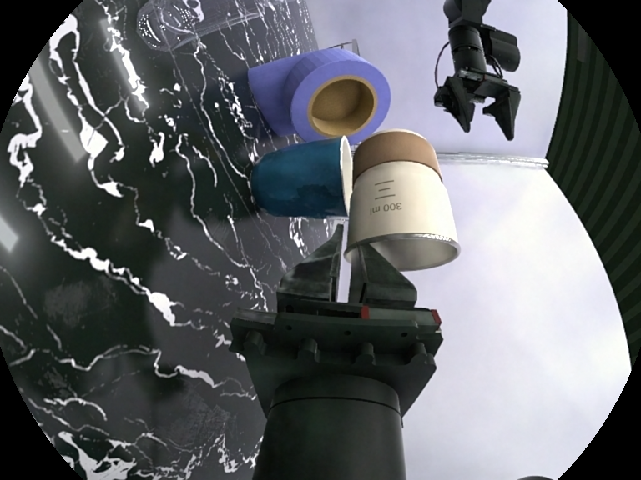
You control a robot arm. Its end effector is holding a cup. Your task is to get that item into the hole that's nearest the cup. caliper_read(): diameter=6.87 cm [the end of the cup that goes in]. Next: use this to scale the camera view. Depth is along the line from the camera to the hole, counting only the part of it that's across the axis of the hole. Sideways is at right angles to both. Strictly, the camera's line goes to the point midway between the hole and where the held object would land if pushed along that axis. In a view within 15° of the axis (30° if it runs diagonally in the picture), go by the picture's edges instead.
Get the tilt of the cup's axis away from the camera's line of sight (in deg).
49
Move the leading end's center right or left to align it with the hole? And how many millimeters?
9.9 mm left
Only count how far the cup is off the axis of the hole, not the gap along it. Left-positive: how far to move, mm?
9.9 mm
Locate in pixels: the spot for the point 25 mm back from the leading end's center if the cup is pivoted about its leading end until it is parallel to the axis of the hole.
(408, 177)
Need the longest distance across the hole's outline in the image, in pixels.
65
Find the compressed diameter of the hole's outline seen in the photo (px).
52
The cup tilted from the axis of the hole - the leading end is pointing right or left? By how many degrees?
22° right
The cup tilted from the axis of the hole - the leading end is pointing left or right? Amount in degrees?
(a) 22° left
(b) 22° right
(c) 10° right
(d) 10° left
b
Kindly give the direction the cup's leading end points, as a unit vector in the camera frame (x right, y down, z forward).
[0.07, -0.94, 0.34]
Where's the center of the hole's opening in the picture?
(343, 108)
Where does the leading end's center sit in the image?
(393, 156)
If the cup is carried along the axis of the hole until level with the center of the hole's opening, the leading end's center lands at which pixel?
(352, 104)
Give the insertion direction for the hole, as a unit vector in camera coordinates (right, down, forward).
[-0.29, -0.84, 0.46]
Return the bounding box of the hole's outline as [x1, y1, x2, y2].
[311, 79, 373, 134]
